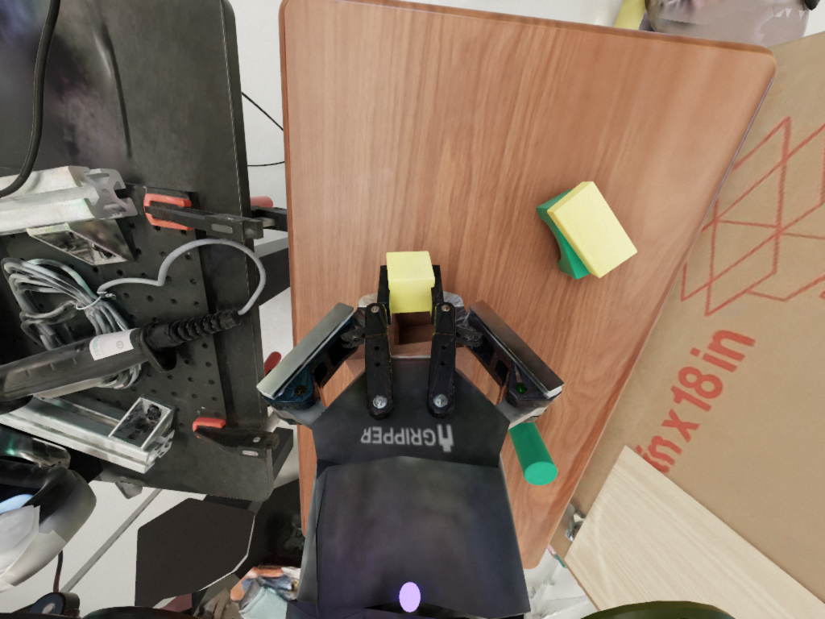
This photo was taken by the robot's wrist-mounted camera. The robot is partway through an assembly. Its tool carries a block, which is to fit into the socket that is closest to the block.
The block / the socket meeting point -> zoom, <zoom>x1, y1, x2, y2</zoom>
<zoom>360, 260, 490, 390</zoom>
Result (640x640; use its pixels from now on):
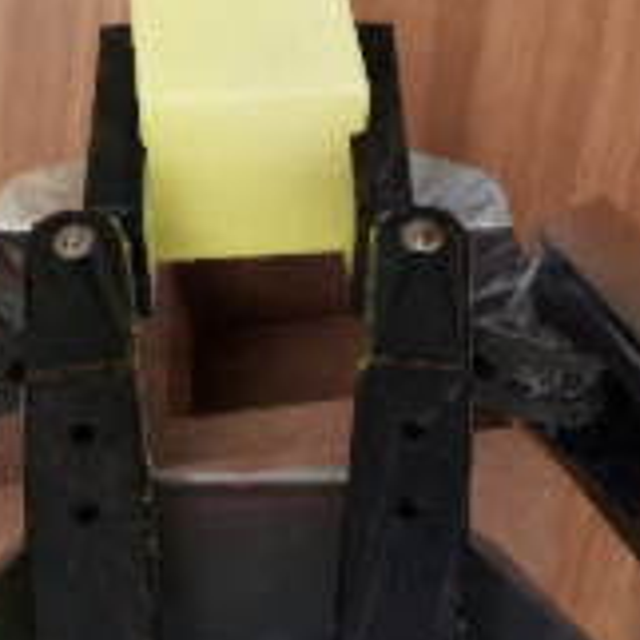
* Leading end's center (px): x=243, y=184
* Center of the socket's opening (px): x=269, y=324
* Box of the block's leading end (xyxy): [139, 112, 357, 265]
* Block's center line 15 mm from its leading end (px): x=245, y=104
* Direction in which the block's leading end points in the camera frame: [-0.03, 0.69, 0.72]
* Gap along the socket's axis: 0.0224 m
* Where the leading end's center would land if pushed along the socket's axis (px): x=268, y=291
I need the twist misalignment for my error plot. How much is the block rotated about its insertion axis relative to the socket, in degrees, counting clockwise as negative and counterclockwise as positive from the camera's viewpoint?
4.6°
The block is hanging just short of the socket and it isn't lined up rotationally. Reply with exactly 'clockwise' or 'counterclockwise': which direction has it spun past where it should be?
counterclockwise
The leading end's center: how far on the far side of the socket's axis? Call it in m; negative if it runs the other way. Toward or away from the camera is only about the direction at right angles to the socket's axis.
0.0070
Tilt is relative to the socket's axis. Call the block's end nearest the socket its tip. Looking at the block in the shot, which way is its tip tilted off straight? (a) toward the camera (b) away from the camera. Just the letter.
b
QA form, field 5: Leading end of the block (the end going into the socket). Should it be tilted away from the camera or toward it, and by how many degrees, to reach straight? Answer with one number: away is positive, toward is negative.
-4.1°
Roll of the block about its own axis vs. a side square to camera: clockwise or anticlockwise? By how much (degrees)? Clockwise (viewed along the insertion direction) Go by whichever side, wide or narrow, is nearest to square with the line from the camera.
6.3° anticlockwise
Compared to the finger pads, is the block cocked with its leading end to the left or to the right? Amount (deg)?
2.4° left
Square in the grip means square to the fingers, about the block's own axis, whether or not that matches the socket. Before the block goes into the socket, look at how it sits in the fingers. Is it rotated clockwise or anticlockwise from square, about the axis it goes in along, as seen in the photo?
It's rotated anticlockwise from square.
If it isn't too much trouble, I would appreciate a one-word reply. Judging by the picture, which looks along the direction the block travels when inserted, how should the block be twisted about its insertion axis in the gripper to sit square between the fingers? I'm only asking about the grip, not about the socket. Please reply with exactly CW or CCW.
CW
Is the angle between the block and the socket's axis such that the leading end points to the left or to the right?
Left
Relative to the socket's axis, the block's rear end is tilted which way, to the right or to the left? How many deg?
10.8° right
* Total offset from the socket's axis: 0.0071 m
